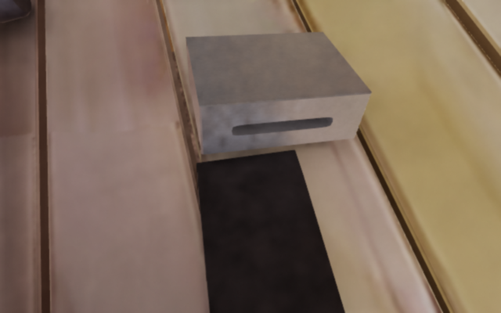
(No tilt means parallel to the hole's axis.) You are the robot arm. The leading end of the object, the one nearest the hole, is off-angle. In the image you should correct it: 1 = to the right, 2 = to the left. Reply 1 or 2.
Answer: 2
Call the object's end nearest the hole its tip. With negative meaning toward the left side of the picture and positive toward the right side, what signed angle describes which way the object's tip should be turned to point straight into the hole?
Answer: -4°
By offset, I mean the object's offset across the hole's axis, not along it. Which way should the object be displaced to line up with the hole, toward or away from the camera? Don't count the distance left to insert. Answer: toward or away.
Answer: toward
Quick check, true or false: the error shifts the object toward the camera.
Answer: False
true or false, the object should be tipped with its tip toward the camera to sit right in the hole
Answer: false
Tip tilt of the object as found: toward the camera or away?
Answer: As found, the tip is tilted 2° toward the camera.
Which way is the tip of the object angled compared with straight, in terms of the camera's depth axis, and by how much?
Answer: Toward the camera, 2°
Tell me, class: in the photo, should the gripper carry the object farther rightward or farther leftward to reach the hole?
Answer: It should carry it farther rightward.
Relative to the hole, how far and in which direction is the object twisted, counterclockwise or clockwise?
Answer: It's twisted 6° counterclockwise.
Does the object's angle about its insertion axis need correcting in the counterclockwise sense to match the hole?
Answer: No.
